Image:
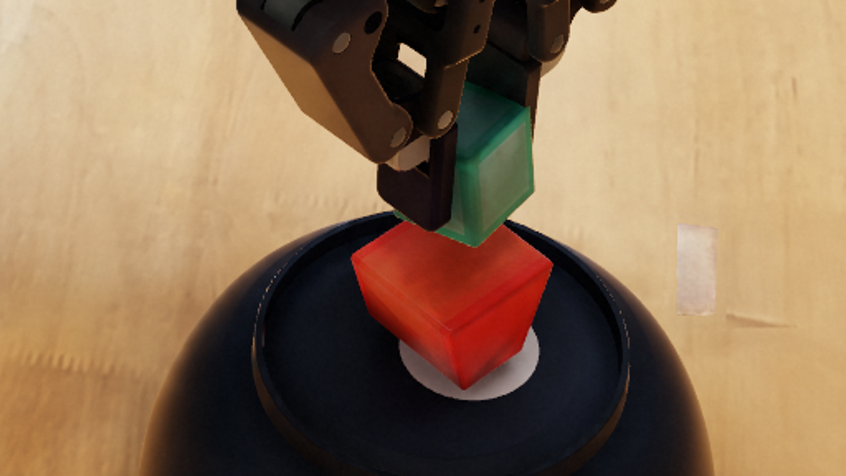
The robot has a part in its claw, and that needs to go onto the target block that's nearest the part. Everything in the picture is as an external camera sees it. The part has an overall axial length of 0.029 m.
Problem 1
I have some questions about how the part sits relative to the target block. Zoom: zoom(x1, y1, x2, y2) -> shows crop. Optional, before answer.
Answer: zoom(260, 40, 670, 450)
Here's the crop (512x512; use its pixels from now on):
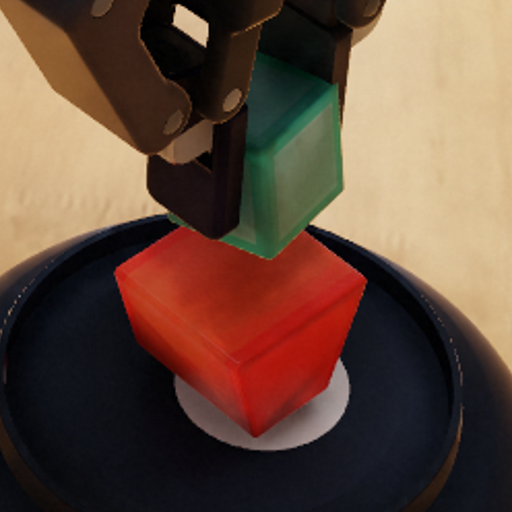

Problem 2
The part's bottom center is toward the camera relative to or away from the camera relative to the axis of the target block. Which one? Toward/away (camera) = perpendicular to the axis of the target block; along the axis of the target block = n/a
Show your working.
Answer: Bottom at (256, 205), target block at (241, 272)
Gap along the axis ≈ 14.5 mm
Pushed straight on, it lands at (251, 253)
Its miss has a component of 19.8 px away from the camera
Scale that way ≈ 3.34 px/mm
Offset = 19.8 / 3.34 = 5.9 mm
Final answer: Away

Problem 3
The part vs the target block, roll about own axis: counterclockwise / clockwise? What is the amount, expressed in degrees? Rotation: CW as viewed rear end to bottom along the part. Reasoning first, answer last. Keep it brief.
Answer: Across its bottom, its midline runs from (204, 185) to (310, 226)
Matched to the target block, that would run from (212, 180) to (302, 232)
So it's rolled about 10° counterclockwise
Final answer: Counterclockwise, 10°

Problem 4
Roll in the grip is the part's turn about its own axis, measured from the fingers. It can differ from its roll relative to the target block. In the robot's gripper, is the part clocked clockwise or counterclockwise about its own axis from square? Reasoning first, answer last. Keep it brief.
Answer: Across its bottom, its midline runs from (204, 185) to (310, 226)
Square in the fingers, that would run from (210, 181) to (304, 231)
So it's rolled about 8° counterclockwise
Final answer: Counterclockwise

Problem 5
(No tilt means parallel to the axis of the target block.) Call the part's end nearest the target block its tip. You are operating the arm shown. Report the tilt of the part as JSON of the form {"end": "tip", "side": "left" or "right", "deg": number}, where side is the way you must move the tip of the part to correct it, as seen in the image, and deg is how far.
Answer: {"end": "tip", "side": "left", "deg": 9}

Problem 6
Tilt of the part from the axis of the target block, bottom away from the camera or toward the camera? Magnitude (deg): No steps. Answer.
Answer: Toward, 6°

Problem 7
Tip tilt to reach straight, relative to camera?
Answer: 6° away from the camera.

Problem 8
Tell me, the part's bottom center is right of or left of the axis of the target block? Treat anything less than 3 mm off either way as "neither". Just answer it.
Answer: neither

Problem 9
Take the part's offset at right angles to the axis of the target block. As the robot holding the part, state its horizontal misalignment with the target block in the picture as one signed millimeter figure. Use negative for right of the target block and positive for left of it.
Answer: -1.8 mm
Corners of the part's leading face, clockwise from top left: (165, 222), (243, 150), (347, 189), (271, 263)
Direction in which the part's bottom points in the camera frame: [0.08, 0.77, 0.63]
